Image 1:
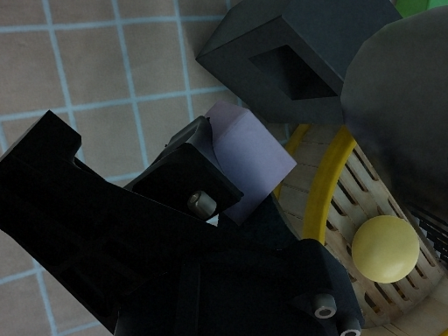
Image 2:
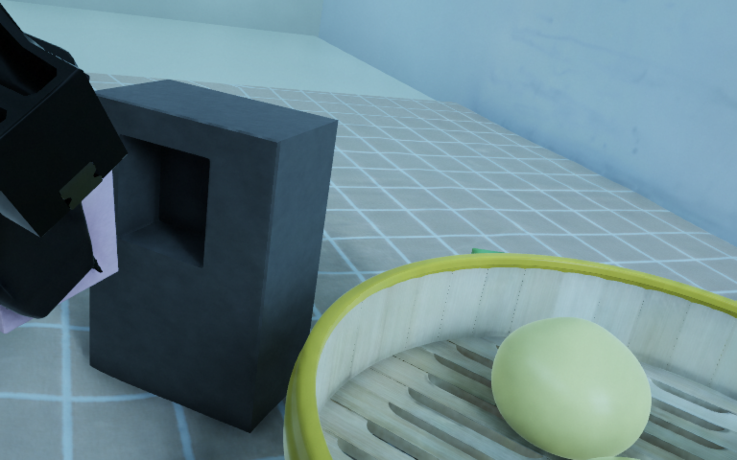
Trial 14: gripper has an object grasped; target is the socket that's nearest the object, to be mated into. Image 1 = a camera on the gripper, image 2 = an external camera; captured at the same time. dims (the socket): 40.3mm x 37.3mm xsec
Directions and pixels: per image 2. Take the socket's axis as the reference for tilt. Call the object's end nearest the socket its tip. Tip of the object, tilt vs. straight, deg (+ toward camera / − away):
10°
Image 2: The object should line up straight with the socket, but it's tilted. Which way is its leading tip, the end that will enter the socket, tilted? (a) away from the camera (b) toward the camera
b
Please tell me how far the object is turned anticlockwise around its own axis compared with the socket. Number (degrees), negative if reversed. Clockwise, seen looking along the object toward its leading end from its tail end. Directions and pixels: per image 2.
-4
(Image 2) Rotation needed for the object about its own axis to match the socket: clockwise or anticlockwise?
anticlockwise
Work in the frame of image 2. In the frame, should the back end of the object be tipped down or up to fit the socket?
up
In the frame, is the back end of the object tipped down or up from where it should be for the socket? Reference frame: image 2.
down
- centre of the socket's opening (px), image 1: (290, 76)
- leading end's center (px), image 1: (256, 128)
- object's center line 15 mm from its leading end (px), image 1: (235, 151)
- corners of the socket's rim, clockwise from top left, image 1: (246, 58), (287, 44), (338, 96), (292, 100)
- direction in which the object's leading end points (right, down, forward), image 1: [0.68, -0.74, 0.04]
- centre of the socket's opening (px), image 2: (161, 201)
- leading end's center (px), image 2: (74, 196)
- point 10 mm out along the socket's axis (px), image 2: (142, 209)
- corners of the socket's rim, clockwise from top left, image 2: (119, 133), (210, 158), (203, 268), (117, 239)
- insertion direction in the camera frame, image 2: [0.37, -0.29, 0.88]
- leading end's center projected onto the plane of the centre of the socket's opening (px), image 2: (152, 170)
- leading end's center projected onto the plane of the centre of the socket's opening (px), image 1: (296, 68)
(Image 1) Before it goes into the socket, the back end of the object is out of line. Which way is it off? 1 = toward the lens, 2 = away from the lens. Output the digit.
2
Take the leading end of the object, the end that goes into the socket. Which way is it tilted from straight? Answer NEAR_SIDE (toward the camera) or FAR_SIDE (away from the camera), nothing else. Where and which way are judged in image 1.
NEAR_SIDE
